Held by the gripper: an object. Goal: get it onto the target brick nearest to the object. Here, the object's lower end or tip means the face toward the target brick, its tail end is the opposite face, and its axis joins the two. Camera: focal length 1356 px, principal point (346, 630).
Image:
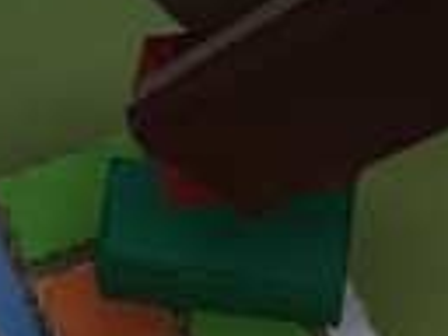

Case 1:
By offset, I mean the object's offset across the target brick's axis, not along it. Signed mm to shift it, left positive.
2.5 mm
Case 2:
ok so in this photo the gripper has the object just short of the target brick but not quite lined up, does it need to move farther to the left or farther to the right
farther to the left
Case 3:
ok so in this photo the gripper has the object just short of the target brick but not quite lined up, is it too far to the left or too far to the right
too far to the right
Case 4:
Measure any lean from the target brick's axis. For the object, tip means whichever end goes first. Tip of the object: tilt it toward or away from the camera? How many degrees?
Away, 5°
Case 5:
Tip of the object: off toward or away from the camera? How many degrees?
Toward, 5°
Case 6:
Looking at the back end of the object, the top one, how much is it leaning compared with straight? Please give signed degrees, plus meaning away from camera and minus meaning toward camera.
+5°
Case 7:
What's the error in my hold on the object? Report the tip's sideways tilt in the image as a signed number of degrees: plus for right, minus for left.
-15°
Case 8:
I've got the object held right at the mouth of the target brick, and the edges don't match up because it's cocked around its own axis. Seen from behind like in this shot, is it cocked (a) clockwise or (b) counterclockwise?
b
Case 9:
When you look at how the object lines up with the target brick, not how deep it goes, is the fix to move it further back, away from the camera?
No
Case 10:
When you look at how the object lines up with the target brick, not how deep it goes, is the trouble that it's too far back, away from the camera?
Yes
